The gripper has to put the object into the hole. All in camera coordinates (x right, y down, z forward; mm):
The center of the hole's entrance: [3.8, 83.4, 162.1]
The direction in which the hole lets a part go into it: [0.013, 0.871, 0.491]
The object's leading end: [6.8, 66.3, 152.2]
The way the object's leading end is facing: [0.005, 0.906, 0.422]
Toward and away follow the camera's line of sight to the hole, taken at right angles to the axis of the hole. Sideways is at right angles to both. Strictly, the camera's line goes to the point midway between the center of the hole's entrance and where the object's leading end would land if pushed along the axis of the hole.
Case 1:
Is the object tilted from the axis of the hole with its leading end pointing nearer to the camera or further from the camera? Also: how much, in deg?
4° nearer
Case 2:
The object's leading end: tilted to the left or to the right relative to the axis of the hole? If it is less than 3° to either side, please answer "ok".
ok
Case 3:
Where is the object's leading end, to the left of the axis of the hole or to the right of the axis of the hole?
right
